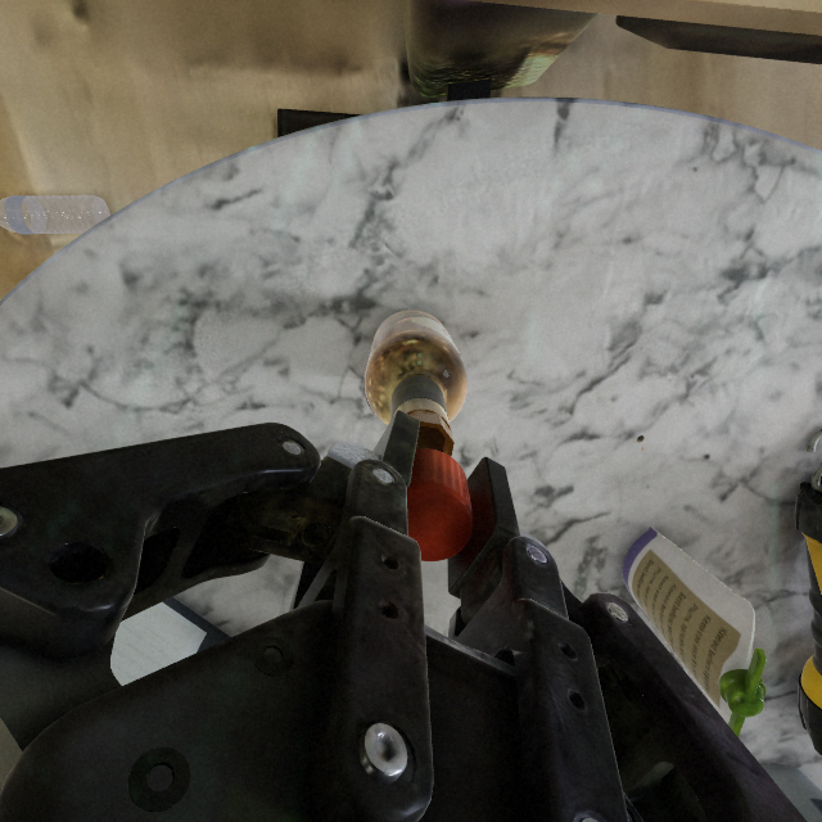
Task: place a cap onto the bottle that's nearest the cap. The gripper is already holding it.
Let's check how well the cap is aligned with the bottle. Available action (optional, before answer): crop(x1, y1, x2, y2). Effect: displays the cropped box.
crop(360, 410, 520, 570)
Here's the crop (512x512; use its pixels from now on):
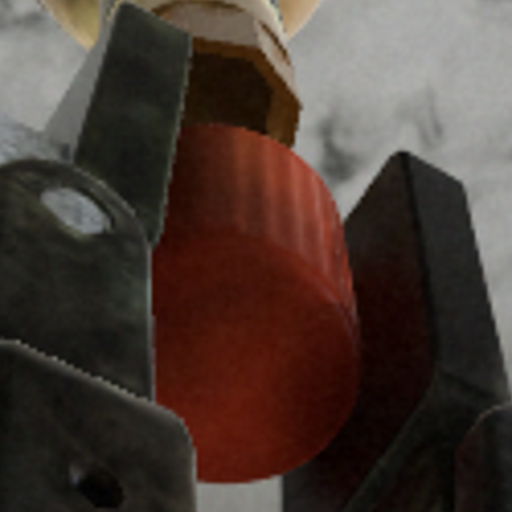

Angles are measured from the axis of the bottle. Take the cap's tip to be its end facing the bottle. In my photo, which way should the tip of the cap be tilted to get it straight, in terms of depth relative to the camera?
Away from the camera

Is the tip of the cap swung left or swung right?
It's swung right.

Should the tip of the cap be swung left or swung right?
It should be swung left.

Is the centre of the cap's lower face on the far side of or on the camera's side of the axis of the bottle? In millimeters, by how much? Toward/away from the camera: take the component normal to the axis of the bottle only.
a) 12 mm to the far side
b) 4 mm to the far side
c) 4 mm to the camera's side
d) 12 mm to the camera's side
b

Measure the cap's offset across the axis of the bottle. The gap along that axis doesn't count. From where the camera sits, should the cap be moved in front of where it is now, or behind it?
in front
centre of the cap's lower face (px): [215, 240]
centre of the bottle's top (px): [205, 125]
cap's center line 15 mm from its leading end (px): [209, 339]
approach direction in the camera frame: [-0.02, -0.29, 0.96]
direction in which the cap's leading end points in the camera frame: [0.06, -0.39, 0.92]
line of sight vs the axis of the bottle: 21°
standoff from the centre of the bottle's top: 19 mm
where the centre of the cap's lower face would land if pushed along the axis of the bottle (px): [206, 158]
